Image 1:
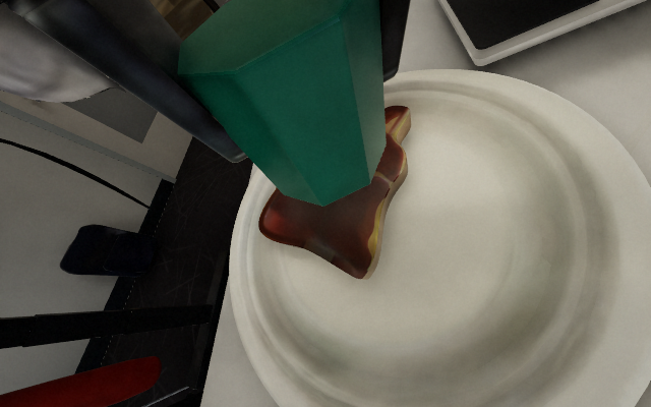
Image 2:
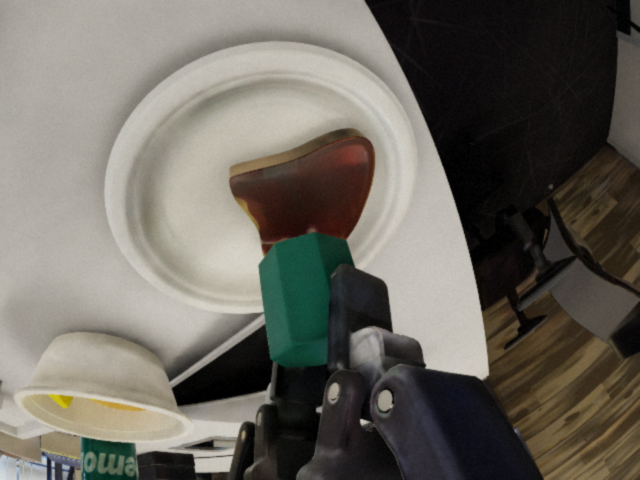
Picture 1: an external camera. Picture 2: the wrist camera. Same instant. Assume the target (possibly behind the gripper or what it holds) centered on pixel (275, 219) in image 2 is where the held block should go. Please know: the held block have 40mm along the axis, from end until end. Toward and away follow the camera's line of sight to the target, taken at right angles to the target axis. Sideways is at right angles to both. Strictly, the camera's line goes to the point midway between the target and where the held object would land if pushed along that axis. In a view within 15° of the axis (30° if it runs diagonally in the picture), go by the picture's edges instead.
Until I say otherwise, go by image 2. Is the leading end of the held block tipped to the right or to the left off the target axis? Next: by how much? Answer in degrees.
right, 6 degrees

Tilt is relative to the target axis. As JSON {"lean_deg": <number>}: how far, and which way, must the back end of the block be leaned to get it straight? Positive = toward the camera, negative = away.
{"lean_deg": 8}

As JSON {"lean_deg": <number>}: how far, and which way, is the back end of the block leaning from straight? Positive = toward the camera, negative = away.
{"lean_deg": -8}

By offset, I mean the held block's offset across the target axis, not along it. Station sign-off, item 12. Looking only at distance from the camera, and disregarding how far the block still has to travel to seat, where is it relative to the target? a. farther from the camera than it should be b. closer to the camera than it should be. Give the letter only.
a
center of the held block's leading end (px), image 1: [326, 155]
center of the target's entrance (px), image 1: [355, 204]
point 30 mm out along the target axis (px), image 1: [323, 168]
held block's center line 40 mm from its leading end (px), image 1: [263, 9]
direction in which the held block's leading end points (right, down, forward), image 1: [0.29, 0.46, 0.84]
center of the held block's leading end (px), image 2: [305, 261]
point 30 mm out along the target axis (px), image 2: [290, 267]
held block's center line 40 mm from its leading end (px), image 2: [326, 352]
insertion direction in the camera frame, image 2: [-0.29, -0.66, 0.69]
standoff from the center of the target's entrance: 2.32 cm
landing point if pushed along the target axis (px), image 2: [292, 226]
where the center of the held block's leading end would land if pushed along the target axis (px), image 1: [349, 185]

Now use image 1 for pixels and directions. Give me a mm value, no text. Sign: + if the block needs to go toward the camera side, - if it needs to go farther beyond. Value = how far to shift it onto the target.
9.8

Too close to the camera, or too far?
Too far.
